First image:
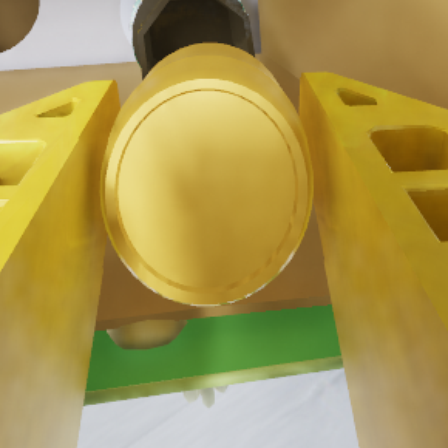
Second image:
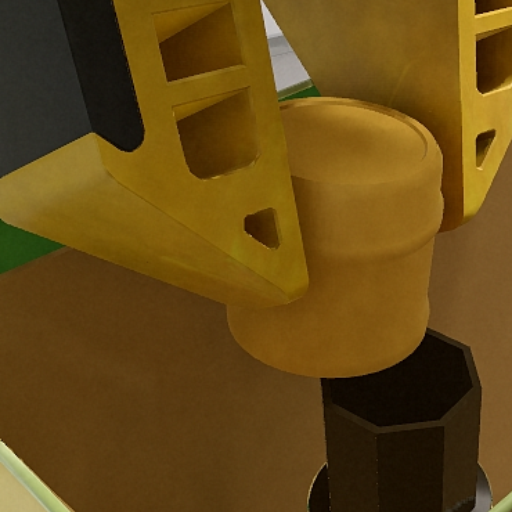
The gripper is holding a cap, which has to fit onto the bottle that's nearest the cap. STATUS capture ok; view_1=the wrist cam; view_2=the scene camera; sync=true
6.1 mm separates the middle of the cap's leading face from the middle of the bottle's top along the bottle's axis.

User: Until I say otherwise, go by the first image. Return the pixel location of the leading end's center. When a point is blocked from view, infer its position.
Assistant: [209, 124]
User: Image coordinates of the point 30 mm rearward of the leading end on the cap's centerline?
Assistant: [207, 176]
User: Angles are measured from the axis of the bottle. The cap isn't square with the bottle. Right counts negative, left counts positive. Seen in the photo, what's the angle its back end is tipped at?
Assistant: 5.5°
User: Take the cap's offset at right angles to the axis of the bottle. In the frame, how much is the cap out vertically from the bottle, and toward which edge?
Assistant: 14.8 mm, toward the bottom edge
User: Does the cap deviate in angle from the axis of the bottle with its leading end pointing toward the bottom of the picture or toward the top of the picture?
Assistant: down
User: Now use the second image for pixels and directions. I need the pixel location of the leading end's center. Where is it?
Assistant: [329, 315]
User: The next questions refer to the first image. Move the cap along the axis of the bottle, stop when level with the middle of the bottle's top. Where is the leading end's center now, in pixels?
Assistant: [207, 116]
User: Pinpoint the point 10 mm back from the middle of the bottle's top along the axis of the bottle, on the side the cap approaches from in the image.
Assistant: [199, 55]
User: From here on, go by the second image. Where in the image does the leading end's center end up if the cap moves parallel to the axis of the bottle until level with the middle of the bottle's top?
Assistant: [331, 342]
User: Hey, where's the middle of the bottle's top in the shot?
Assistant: [400, 375]
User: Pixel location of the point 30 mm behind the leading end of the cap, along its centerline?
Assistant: [339, 160]
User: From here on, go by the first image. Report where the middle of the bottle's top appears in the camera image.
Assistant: [197, 48]
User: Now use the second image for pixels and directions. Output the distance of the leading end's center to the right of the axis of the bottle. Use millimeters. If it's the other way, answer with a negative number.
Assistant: -11.6
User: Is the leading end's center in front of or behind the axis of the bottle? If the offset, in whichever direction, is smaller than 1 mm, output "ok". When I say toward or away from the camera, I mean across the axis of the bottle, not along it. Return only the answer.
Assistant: behind
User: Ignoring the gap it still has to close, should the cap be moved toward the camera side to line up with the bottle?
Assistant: Yes
